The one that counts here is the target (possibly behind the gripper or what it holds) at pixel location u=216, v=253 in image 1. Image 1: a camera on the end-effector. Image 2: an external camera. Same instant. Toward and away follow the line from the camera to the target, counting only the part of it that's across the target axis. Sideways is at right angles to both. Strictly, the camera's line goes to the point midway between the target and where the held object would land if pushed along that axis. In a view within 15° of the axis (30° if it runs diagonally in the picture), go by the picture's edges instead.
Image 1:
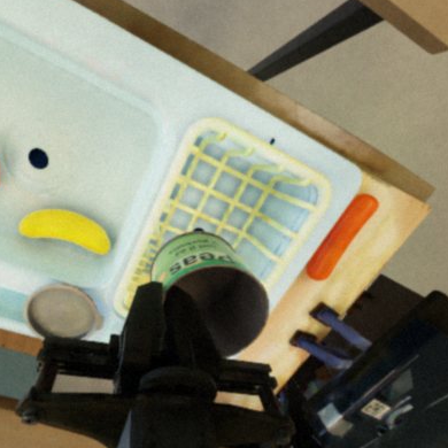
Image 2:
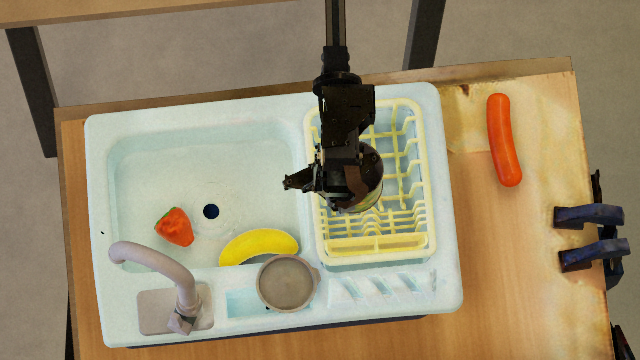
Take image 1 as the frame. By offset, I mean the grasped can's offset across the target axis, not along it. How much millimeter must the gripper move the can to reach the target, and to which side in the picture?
22.9 mm to the right
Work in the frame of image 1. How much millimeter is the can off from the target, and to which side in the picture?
22.9 mm to the left
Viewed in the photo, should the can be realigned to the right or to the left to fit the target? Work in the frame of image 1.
Right
